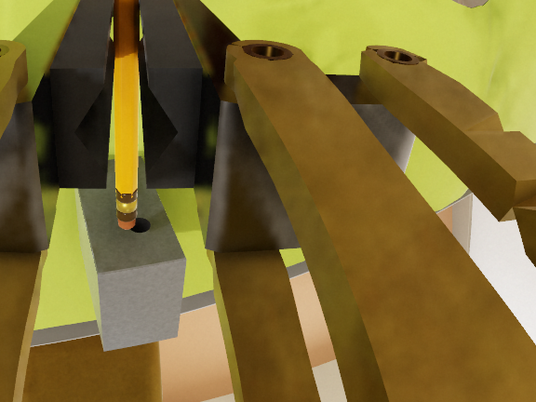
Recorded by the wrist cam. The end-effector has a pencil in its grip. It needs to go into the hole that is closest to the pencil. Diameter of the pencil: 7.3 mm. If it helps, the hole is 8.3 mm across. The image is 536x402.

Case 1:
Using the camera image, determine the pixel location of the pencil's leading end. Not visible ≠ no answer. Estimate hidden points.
[126, 225]
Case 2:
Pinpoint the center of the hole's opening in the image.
[139, 225]
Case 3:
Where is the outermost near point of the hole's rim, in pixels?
[139, 232]
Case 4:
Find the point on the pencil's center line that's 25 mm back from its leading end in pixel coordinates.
[126, 170]
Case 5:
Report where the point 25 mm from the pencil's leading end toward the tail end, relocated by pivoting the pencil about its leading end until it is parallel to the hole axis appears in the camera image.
[126, 170]
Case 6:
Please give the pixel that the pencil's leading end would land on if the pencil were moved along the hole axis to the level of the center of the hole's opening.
[126, 237]
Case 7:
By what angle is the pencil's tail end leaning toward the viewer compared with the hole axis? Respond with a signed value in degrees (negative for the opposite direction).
1
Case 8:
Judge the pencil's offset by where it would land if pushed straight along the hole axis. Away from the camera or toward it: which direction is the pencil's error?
Toward the camera.
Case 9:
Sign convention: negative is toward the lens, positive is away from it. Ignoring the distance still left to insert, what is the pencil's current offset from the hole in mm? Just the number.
-6.5
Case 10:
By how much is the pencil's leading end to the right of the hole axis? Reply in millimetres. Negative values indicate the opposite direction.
-4.7
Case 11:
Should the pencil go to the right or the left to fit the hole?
It should go to the right.
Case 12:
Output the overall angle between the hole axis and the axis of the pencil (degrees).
1
